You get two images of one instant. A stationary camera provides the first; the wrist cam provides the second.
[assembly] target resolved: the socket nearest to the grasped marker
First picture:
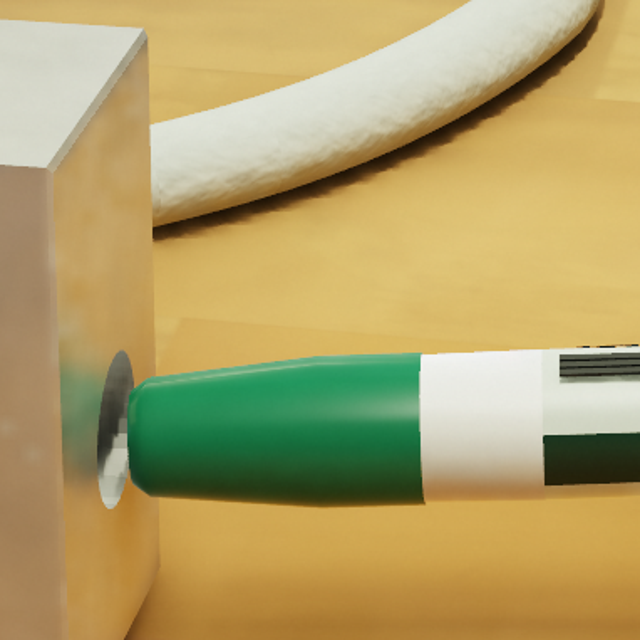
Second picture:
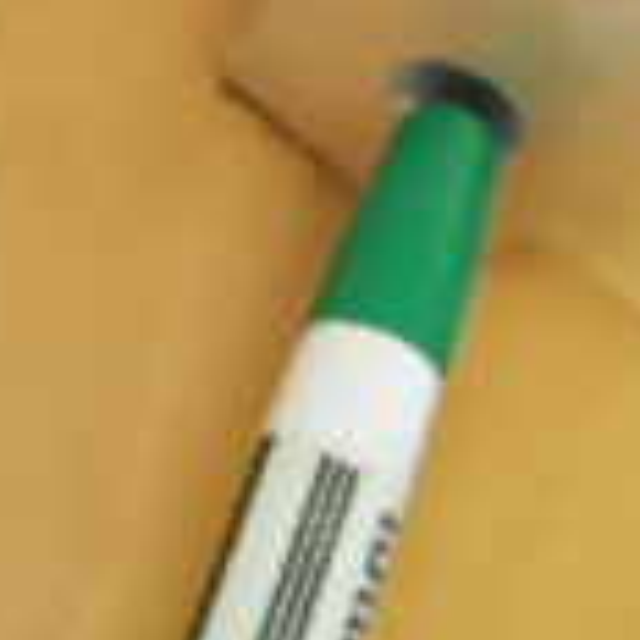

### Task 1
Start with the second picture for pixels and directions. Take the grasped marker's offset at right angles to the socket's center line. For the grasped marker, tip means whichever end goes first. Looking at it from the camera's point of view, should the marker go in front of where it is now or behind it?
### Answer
front

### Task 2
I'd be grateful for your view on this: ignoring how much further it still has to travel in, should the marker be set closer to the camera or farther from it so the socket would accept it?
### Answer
closer

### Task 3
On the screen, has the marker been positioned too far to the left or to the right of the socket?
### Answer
It has been positioned too far to the right.

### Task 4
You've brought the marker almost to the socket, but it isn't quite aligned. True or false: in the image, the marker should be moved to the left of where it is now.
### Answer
True

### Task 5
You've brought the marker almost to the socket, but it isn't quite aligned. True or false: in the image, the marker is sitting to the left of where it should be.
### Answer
False

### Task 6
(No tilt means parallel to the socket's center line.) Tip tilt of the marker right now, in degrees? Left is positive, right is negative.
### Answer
+8°

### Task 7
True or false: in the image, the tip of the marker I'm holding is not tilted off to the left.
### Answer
False

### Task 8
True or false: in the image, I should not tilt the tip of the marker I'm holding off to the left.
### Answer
True
